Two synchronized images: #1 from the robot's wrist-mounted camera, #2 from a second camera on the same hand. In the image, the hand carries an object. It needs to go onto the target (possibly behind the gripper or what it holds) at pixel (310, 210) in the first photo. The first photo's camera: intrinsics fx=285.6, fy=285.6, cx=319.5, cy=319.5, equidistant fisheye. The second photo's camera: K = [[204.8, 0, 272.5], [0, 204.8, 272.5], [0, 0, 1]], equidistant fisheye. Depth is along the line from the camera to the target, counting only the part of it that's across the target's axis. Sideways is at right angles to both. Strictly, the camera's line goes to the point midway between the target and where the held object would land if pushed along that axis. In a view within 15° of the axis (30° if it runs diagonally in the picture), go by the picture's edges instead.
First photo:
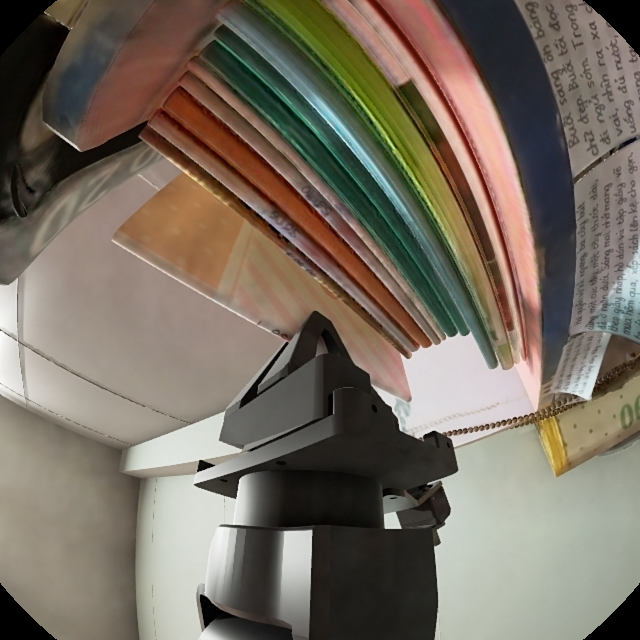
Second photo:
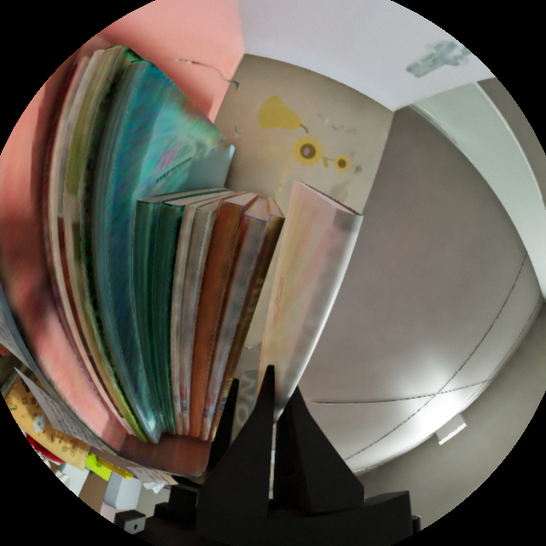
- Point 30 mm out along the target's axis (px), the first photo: [279, 233]
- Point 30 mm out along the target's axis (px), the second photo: [271, 329]
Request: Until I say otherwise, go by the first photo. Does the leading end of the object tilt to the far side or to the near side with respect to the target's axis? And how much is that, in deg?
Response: Near side, 1 degree
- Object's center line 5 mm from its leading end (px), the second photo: [278, 327]
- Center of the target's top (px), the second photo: [240, 322]
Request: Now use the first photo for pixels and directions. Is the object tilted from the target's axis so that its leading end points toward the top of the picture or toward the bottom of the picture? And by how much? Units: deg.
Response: Up, 9 degrees
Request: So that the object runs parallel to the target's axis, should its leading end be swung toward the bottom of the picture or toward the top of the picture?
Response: Down
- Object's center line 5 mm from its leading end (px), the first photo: [299, 263]
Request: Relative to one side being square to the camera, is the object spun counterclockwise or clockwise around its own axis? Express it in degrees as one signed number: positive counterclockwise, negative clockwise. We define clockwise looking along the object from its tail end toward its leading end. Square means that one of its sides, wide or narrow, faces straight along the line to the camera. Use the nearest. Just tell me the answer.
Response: -22
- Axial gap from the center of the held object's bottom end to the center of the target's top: 23.6 mm
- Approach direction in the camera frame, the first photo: [0.78, -0.44, -0.45]
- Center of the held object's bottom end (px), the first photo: [303, 259]
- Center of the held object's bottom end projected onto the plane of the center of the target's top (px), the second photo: [242, 319]
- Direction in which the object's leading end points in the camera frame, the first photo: [0.67, -0.54, -0.50]
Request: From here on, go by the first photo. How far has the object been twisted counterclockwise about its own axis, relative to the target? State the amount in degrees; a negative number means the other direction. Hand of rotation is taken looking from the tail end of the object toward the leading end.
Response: 5
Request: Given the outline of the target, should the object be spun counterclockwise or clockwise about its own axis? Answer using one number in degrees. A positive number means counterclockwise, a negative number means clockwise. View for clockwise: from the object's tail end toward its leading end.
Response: -5
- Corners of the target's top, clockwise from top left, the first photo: [136, 137], [223, 93], [369, 242], [405, 360]
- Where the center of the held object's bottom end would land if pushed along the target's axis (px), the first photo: [329, 241]
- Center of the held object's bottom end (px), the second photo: [271, 326]
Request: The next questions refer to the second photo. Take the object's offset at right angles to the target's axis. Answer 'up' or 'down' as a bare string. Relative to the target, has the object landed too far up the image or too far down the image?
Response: up
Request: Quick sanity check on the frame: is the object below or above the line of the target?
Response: Above
